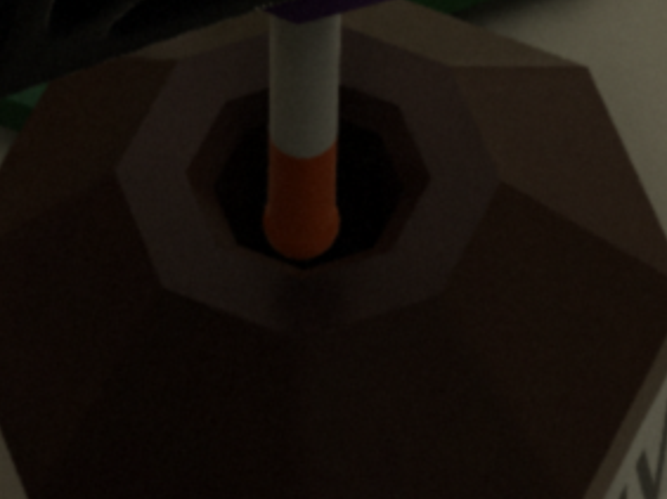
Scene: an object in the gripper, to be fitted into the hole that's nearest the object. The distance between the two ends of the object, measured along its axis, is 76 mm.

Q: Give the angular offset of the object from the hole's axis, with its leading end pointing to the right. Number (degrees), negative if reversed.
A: -3
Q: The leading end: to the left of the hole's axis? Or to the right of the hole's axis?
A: Left
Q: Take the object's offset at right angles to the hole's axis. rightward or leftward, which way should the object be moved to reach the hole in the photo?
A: rightward
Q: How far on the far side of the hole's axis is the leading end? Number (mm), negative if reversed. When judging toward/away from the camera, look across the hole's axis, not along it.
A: -6.4
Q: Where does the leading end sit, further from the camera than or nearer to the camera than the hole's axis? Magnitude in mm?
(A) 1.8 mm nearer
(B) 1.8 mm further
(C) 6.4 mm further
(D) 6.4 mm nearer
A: D
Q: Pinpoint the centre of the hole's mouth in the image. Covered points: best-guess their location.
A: (307, 175)
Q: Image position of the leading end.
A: (300, 242)
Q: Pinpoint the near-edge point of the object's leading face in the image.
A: (302, 272)
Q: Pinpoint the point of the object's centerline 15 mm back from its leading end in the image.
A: (303, 100)
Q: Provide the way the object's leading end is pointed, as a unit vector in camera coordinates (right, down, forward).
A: [-0.05, 0.51, 0.86]
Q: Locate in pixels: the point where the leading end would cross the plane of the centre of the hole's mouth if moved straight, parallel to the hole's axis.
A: (302, 264)
